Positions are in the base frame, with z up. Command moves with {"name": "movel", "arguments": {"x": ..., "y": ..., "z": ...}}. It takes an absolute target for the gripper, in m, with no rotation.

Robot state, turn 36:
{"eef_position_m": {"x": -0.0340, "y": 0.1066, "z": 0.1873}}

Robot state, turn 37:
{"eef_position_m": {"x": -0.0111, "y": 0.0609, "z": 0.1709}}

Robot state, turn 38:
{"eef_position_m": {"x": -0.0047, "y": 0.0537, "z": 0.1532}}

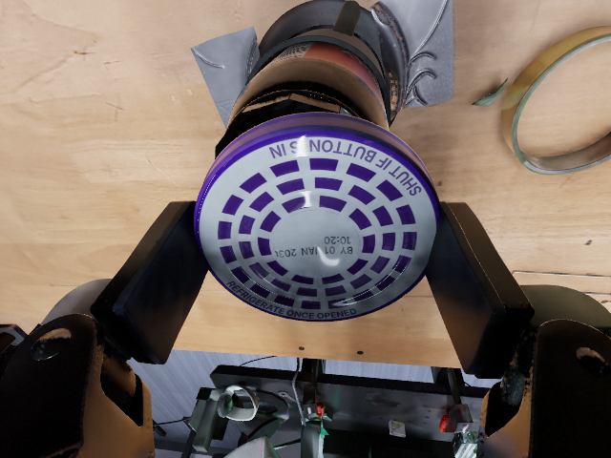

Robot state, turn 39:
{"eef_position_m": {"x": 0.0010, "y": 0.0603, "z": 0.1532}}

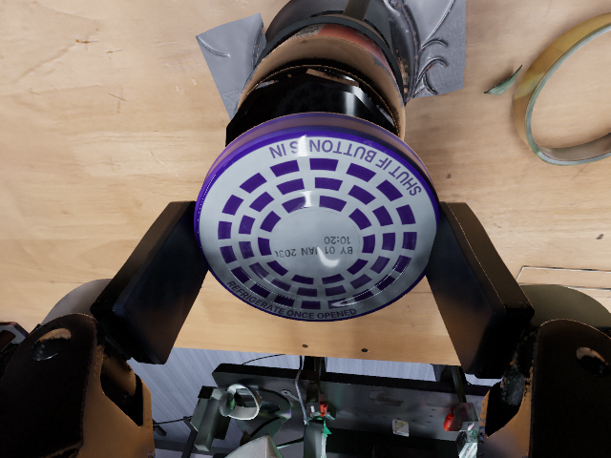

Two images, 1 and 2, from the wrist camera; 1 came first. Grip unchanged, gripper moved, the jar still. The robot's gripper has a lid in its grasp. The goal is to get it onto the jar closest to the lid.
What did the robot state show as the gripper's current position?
{"x": 0.0010, "y": 0.0603, "z": 0.1532}

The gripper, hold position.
{"name": "movel", "arguments": {"x": 0.0010, "y": 0.0603, "z": 0.1532}}

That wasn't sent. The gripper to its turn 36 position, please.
{"name": "movel", "arguments": {"x": -0.0340, "y": 0.1066, "z": 0.1873}}
